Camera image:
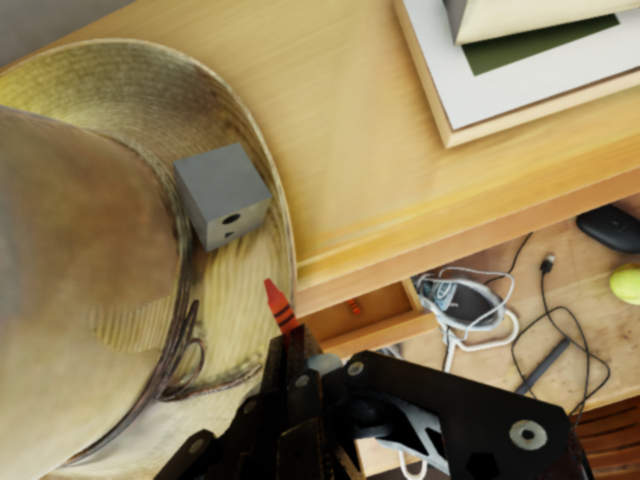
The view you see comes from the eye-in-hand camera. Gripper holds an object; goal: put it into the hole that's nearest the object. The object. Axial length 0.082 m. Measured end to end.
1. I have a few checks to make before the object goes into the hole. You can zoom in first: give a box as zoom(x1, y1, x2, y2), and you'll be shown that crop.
zoom(180, 200, 340, 360)
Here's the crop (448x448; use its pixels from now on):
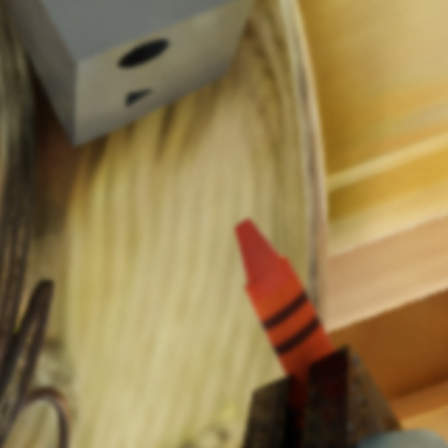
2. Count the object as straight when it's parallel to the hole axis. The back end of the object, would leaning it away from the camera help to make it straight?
No
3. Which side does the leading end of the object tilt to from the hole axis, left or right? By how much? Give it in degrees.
Right, 4.0 deg
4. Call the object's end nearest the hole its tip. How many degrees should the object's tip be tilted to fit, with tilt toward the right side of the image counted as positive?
-4.0°
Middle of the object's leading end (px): (241, 220)
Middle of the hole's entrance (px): (144, 53)
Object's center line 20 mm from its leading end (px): (293, 327)
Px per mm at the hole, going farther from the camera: 2.1
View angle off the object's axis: 85.4 deg
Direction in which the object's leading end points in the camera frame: [-0.46, -0.88, 0.11]
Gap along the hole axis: 35 mm
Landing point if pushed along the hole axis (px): (143, 52)
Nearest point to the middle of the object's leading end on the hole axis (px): (241, 221)
